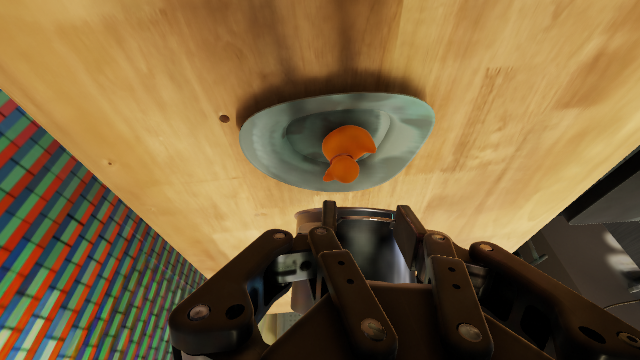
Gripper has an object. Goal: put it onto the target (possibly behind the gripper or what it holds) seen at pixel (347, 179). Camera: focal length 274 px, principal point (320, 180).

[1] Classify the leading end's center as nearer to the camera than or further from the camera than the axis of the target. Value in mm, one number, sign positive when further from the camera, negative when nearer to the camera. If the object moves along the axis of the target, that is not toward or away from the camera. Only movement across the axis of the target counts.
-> 8.8

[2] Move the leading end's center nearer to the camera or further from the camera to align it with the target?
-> nearer

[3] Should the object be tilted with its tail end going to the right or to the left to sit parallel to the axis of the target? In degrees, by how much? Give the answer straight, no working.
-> 11° right

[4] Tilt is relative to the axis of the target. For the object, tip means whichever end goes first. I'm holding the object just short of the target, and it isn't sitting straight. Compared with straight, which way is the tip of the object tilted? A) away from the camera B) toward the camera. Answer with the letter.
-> B

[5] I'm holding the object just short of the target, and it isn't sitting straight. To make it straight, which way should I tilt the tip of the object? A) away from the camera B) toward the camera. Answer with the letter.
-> A

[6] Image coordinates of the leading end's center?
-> (353, 218)

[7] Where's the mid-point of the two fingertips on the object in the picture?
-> (364, 216)

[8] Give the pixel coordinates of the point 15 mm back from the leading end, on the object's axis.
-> (353, 237)

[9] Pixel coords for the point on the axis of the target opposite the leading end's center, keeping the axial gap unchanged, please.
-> (353, 212)

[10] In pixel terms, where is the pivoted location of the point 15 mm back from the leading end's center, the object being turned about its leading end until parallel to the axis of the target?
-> (356, 235)

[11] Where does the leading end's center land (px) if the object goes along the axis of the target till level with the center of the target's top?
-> (348, 185)
